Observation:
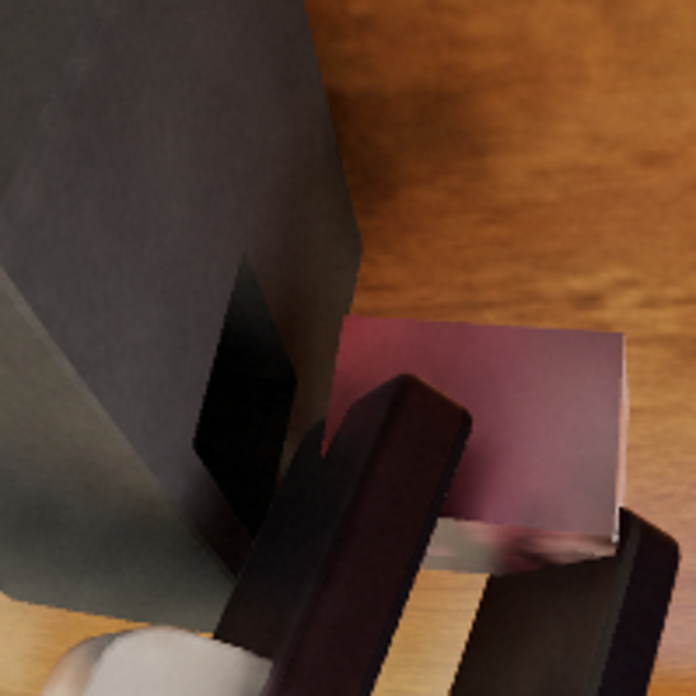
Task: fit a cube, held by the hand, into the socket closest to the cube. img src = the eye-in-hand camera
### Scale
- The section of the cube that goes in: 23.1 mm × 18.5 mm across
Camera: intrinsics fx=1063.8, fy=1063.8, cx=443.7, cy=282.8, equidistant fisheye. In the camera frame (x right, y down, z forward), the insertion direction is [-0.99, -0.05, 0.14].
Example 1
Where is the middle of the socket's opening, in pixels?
(252, 408)
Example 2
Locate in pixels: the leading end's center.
(354, 448)
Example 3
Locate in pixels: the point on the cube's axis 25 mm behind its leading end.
(609, 465)
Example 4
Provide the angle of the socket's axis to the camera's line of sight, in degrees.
72°
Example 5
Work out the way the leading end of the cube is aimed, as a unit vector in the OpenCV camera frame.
[-0.99, -0.04, 0.16]
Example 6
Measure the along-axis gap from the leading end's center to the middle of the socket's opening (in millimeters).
8.3 mm
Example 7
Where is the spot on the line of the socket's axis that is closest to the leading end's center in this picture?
(338, 415)
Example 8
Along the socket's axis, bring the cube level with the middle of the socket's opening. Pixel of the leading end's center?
(273, 441)
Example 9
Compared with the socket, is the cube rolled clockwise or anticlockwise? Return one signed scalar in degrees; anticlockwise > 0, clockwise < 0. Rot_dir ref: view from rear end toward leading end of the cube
+6
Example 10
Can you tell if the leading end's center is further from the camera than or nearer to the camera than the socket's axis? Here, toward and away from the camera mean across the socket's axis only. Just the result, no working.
Further
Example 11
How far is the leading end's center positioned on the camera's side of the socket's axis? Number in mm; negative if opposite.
-7.8
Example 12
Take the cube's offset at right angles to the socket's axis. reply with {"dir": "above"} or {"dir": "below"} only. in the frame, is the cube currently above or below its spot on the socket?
{"dir": "below"}
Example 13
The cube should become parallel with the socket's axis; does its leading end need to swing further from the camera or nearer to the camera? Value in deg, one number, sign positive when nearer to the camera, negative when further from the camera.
+1
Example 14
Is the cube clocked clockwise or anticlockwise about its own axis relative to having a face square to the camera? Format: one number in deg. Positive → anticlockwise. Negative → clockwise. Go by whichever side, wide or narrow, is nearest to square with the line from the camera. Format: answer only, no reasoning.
-19
